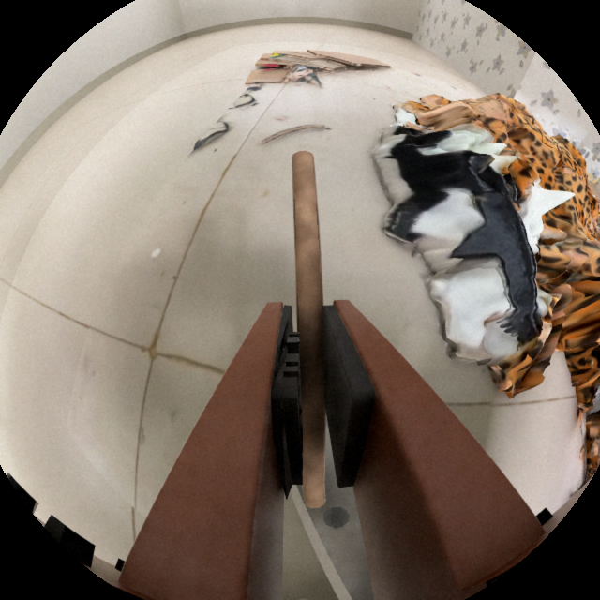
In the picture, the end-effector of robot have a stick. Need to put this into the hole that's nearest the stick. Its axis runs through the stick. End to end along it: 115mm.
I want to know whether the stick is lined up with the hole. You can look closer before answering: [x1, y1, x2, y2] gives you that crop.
[250, 400, 400, 550]
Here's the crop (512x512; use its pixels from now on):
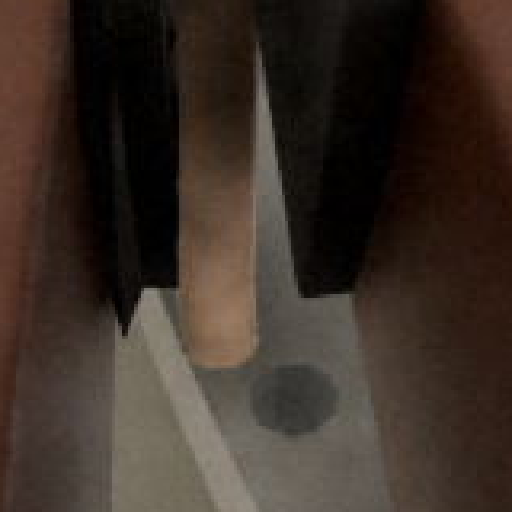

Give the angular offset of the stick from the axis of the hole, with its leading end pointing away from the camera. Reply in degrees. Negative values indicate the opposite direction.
-15

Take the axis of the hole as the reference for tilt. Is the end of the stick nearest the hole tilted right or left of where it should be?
right

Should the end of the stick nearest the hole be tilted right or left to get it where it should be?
left

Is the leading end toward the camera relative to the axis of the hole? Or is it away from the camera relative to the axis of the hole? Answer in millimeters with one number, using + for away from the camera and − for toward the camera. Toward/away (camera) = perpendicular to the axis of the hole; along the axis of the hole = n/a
3.1

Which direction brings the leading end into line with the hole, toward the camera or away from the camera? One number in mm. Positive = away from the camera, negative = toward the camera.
-3.1

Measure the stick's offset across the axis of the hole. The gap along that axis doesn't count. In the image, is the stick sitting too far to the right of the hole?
No

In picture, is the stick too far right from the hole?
No

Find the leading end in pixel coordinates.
(220, 345)

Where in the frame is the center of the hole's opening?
(294, 399)

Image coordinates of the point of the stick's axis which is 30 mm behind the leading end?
(214, 97)

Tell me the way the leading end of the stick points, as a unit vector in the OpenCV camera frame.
[0.04, 0.99, -0.09]

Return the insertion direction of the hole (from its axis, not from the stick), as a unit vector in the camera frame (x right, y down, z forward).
[0.03, 0.98, 0.18]

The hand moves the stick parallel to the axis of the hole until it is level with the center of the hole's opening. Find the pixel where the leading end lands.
(219, 373)
